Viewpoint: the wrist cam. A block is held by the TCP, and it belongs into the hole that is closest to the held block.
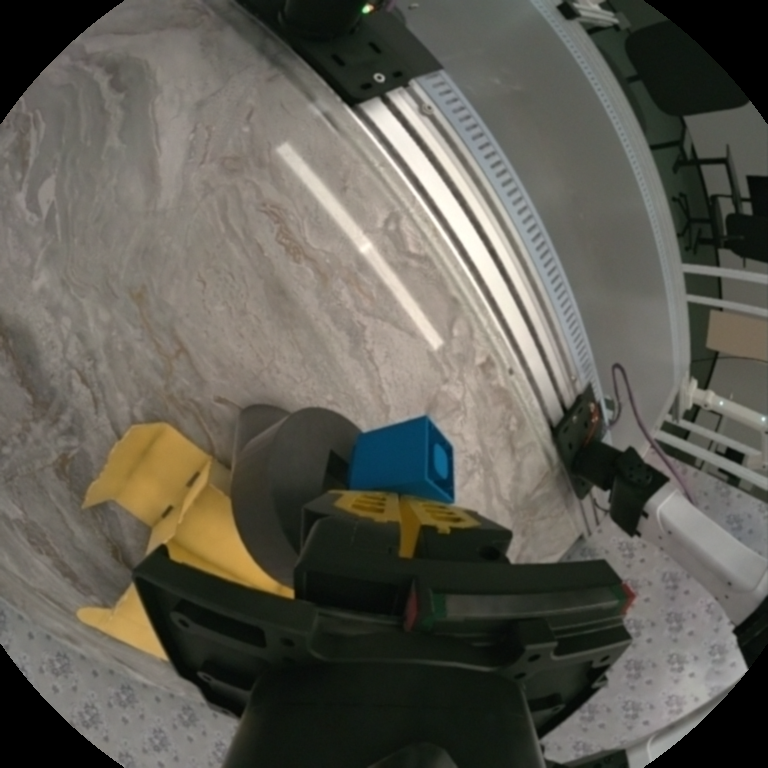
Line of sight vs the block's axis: 55.5°
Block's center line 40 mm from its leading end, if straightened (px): x=431, y=447
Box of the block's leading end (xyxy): [345, 442, 380, 508]
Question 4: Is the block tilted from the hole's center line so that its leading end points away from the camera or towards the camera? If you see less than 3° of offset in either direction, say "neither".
neither
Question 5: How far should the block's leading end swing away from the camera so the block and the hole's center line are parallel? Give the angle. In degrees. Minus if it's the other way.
-1.1
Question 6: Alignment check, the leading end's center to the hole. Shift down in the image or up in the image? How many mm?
Down, 5.0 mm
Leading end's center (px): x=364, y=476
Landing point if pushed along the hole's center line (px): x=345, y=484
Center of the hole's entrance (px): x=348, y=492
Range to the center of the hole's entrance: 17.4 cm
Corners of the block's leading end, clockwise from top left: x=352, y=442, x=380, y=464, x=376, y=508, x=345, y=490
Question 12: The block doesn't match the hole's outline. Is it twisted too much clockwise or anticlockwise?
anticlockwise
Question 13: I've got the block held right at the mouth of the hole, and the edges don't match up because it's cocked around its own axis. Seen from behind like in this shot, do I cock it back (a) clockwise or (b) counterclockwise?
a
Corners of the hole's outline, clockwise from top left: x=330, y=448, x=372, y=482, x=366, y=536, x=317, y=505
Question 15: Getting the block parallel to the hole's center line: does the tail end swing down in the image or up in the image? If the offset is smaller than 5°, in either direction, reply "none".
Up
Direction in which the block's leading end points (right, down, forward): [-0.84, 0.30, 0.45]
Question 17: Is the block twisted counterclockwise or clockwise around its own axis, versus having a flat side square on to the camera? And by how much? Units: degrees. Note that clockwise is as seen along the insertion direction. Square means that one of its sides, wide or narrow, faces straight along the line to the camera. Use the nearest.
Clockwise, 29.8°
